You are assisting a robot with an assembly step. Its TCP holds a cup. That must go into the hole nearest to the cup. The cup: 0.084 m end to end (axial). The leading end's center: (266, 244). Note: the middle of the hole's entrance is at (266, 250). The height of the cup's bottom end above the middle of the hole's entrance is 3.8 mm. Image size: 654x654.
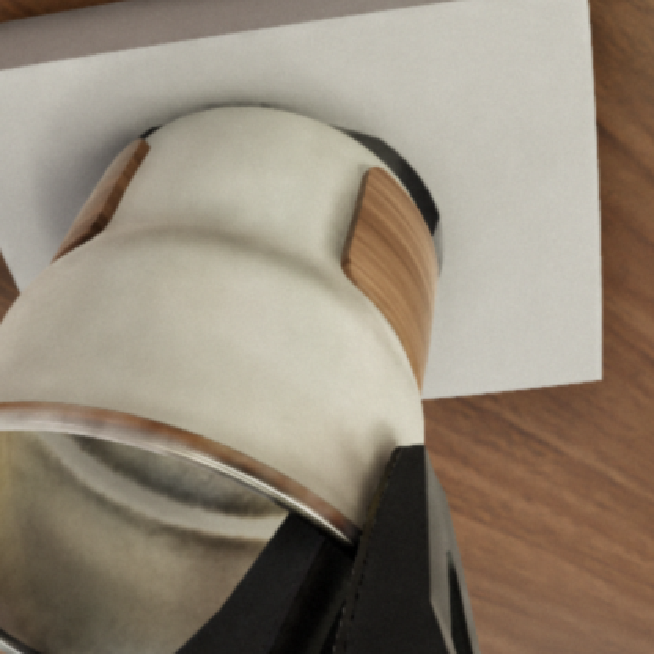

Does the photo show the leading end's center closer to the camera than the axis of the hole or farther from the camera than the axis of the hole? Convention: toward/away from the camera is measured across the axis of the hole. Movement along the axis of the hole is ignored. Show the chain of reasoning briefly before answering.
Leading end at (266, 244), hole at (266, 250)
Gap along the axis ≈ 3.8 mm
Pushed straight in, it lands at (268, 232)
Its miss has a component of 18.2 px closer to the camera
Scale that way ≈ 3.75 px/mm
Offset = 18.2 / 3.75 = 4.9 mm
Answer: closer

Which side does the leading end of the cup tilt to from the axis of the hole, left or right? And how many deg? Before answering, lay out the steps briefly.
Leading end at (266, 244)
50 mm back along its center line: (198, 432)
If it were straight, that would be at (234, 441)
The difference has a component of 37.4 px left
At about 6.17 px/mm, that's 37.4 / 6.17 = 6.1 mm
Its tail end leans asin(6.1 / 50) = 7° that way, so its leading end points right
Answer: right, 7°

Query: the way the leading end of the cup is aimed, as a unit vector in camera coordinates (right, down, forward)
[0.24, -0.52, 0.82]
